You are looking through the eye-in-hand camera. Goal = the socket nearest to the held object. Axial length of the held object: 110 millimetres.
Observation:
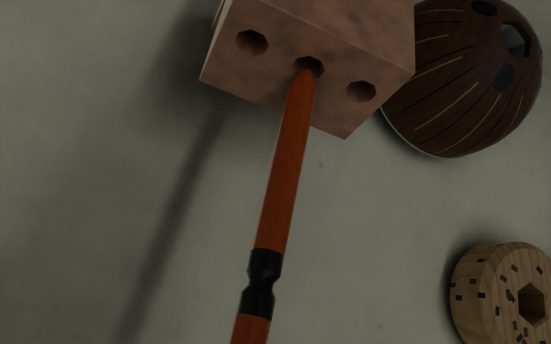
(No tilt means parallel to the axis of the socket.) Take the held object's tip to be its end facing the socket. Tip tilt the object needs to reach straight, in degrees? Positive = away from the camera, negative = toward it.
+6°
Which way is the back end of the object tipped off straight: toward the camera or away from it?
The back end is tipped away from the camera.
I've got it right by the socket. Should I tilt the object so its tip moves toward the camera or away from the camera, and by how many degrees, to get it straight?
Tip away from the camera, 6°
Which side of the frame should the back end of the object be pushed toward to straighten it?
Right
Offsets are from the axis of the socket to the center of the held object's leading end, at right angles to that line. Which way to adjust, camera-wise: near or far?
Near.
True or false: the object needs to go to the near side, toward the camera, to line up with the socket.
True
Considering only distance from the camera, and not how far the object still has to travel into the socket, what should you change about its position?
Move it closer to the camera
